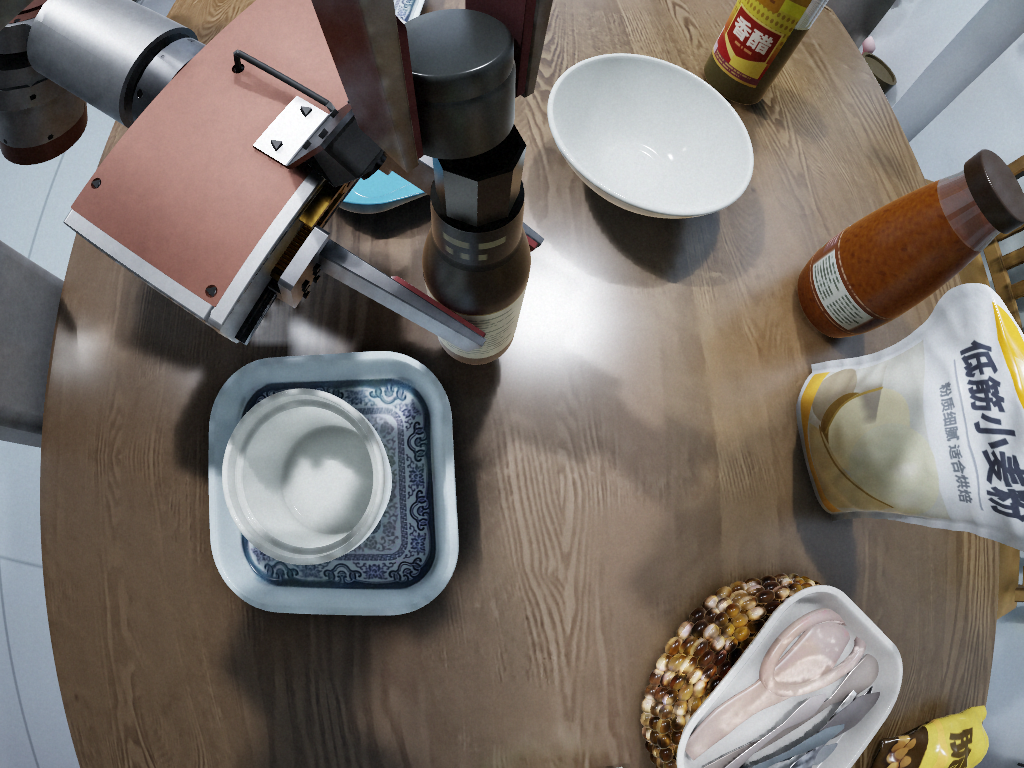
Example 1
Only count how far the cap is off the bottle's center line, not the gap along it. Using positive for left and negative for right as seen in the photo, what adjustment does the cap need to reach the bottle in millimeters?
-6 mm

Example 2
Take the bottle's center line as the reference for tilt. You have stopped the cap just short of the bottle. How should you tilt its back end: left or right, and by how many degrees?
Right, 3°

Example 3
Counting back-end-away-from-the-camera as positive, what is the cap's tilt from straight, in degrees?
3 degrees

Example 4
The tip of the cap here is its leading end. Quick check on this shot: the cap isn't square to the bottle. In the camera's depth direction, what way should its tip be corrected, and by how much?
Away from the camera, 3°

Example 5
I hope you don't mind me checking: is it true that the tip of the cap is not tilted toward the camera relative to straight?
No

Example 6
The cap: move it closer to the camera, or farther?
Closer

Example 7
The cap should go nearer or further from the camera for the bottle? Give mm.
Nearer, 6 mm.

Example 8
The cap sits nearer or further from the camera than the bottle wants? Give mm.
Further, 6 mm.
